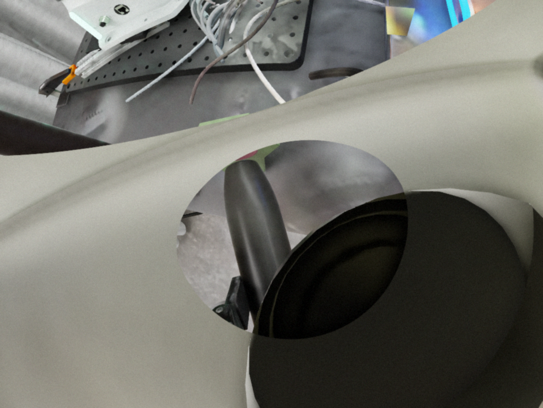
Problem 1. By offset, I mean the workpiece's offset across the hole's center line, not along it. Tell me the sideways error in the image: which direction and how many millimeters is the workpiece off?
Right, 3.1 mm
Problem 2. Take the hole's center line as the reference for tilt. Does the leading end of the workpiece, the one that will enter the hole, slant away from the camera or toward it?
away
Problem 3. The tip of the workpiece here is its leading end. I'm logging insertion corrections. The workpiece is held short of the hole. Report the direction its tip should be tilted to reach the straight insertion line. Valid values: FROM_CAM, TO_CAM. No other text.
TO_CAM
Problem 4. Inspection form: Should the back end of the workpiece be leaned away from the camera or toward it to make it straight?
The back end should be leaned 4° away from the camera.
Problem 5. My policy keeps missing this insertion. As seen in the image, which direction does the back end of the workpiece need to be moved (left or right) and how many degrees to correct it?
Left, 5 degrees
